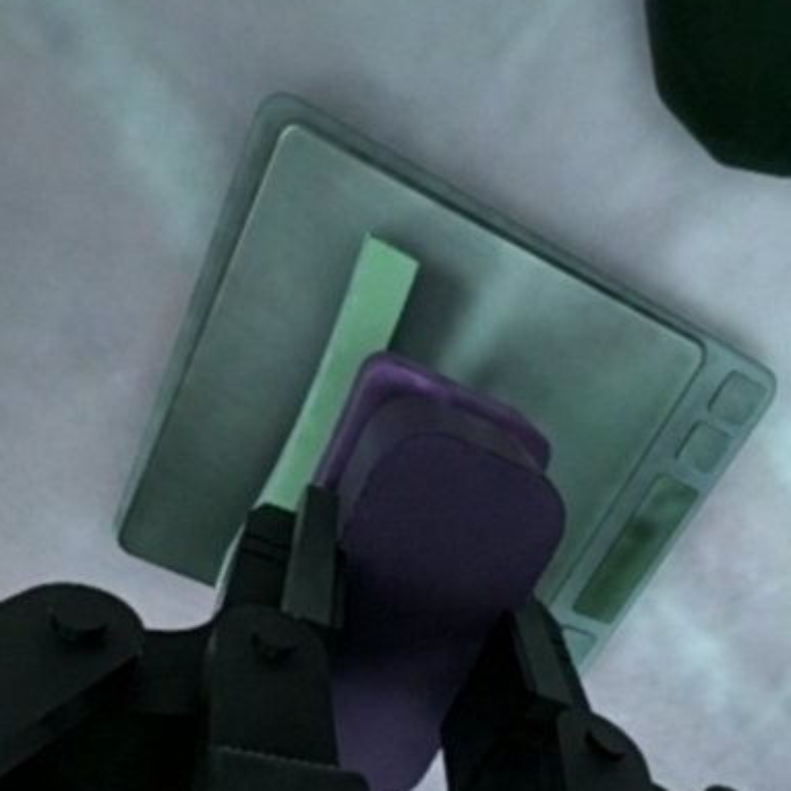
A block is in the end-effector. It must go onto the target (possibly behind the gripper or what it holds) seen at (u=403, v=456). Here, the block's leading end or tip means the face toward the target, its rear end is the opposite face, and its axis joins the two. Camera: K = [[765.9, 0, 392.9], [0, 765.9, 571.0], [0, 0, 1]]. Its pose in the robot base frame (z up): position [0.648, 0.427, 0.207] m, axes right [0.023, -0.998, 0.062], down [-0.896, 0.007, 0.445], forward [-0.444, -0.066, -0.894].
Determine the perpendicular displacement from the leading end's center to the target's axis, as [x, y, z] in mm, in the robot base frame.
[5.4, -6.6, 0.0]

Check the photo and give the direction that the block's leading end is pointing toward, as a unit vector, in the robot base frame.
[-0.01, 0.01, -1.00]

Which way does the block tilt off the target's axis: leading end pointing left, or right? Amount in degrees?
left, 1 degree

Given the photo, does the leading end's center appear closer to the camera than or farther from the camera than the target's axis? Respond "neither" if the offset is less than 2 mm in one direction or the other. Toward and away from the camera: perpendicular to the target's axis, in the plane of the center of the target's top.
farther

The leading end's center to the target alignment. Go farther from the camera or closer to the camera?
closer

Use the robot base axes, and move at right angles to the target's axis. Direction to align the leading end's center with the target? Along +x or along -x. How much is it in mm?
+x, 5.4 mm

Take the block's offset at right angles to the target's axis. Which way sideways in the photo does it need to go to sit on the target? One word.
right

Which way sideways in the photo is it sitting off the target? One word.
left

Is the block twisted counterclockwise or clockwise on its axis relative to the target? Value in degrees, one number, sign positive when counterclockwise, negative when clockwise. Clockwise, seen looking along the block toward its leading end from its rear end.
+1

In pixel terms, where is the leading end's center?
(380, 532)

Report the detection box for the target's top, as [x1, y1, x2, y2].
[110, 102, 719, 699]

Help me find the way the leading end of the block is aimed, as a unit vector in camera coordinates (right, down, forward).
[-0.08, -0.43, 0.90]

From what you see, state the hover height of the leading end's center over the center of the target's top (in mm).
30.0 mm

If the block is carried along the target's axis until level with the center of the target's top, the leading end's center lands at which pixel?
(373, 479)

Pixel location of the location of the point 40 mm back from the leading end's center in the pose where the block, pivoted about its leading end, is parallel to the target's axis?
(393, 643)

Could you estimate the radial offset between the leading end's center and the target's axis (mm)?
8.5 mm
